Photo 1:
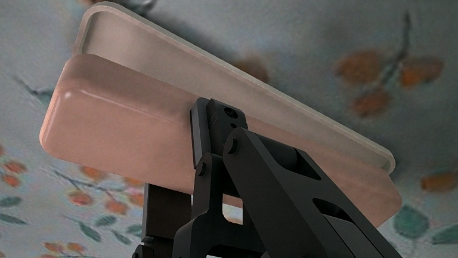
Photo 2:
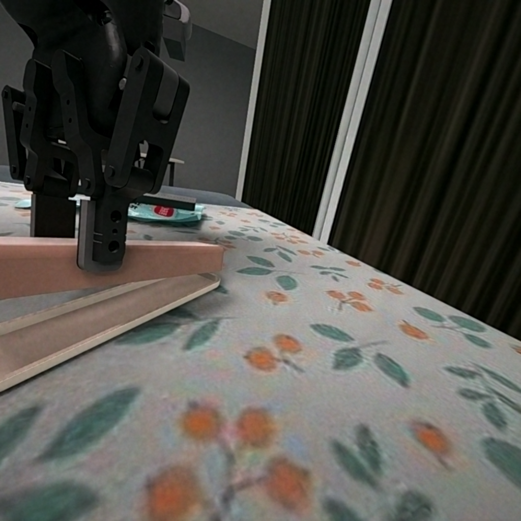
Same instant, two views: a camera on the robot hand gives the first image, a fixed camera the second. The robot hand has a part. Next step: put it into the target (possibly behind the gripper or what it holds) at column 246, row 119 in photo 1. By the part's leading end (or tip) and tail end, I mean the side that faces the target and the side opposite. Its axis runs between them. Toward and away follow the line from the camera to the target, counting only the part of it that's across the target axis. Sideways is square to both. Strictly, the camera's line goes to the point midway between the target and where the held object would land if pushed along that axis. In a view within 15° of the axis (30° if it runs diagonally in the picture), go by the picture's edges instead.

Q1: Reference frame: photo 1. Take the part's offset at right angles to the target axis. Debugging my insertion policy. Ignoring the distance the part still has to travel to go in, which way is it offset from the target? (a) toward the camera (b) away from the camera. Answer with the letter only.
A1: b
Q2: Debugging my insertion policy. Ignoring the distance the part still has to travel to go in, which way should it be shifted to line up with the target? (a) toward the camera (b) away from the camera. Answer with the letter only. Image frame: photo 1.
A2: a
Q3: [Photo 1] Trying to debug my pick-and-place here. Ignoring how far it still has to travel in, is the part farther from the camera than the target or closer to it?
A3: Farther
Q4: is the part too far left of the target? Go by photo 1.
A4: no
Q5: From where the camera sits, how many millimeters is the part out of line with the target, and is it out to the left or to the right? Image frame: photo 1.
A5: 1.4 mm, to the right
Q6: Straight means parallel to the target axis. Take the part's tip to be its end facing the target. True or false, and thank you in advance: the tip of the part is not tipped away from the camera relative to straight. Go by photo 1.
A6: False
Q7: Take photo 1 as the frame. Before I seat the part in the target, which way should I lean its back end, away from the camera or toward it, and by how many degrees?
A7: Away from the camera, by 3 degrees.
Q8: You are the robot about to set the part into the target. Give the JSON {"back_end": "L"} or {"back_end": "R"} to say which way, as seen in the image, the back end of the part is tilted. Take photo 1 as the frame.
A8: {"back_end": "R"}
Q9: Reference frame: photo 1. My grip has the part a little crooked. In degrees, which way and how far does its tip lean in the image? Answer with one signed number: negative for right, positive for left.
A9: 13°
